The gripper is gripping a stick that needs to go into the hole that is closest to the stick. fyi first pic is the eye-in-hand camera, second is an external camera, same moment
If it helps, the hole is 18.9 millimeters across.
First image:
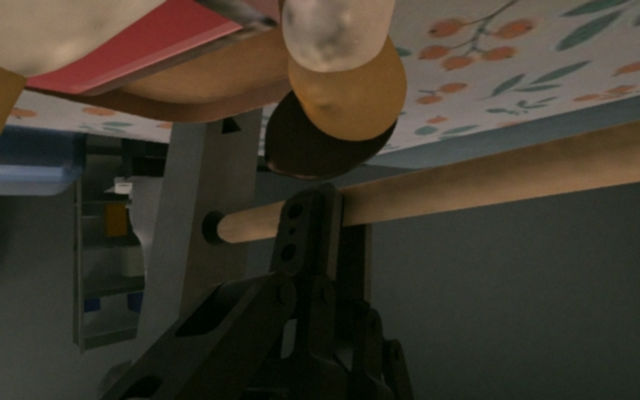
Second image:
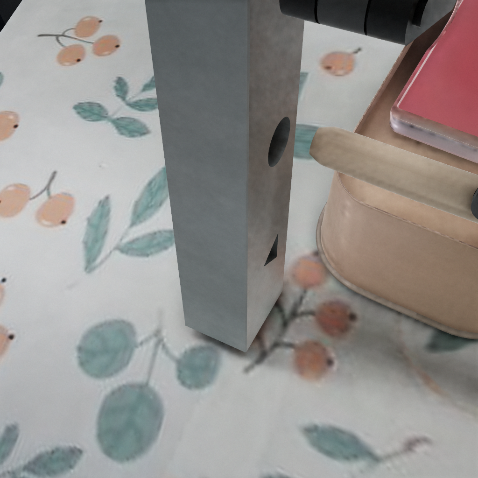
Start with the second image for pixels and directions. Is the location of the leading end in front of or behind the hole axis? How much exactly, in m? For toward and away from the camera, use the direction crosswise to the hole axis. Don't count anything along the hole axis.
Behind, 0.0016 m
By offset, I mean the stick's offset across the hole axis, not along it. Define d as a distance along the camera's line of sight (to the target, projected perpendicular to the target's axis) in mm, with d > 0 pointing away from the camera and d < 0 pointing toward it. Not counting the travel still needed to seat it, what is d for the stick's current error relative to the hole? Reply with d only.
1.6
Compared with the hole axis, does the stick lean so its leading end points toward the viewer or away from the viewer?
Toward
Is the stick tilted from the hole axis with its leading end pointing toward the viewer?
Yes
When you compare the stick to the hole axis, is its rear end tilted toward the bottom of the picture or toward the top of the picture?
Down
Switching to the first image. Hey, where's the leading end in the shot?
(225, 229)
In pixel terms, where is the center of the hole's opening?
(216, 228)
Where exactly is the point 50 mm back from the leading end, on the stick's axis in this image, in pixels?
(299, 215)
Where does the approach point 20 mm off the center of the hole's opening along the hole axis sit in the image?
(242, 226)
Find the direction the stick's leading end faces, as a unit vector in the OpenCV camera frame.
[-0.80, 0.18, 0.58]
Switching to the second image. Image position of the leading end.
(314, 141)
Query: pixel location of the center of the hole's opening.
(279, 142)
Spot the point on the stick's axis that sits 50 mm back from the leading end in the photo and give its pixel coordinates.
(452, 189)
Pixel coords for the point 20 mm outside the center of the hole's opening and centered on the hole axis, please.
(330, 158)
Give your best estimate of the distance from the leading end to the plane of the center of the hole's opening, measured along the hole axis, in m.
0.0120 m
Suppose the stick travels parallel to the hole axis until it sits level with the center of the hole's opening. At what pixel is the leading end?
(284, 131)
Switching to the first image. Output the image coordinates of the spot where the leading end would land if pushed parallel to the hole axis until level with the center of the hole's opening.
(209, 231)
